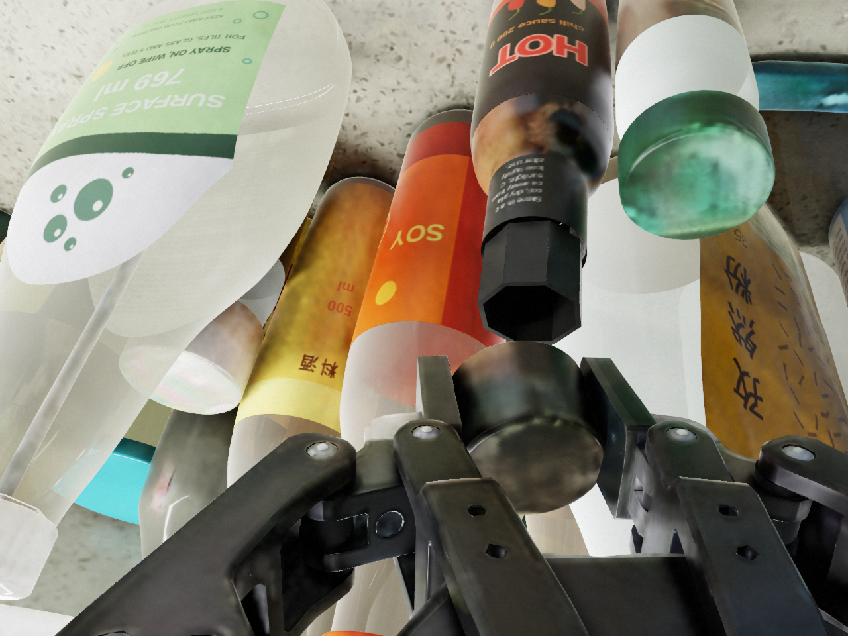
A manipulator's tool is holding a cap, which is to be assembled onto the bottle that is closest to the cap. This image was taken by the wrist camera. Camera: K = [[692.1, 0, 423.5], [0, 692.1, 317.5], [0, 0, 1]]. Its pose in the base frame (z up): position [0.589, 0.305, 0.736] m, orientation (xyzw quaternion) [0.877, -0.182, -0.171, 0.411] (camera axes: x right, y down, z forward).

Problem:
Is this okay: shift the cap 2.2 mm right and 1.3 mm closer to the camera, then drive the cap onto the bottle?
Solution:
Not yet. Swing the cap's rear end 11° left and 13° farther from the camera, pivoting on its leading end. Then make that move, and push it straight on.

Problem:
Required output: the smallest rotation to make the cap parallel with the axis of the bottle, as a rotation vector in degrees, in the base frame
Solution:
[8, -15, 0]

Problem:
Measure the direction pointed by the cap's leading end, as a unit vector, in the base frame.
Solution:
[-0.27, -0.13, -0.96]
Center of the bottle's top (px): (529, 314)
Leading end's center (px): (514, 391)
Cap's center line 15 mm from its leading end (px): (523, 438)
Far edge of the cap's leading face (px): (514, 438)
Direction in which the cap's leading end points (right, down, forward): [-0.03, -0.62, 0.78]
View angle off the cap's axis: 45°
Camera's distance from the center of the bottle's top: 18.6 cm
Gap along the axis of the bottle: 23.7 mm
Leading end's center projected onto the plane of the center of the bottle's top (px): (521, 316)
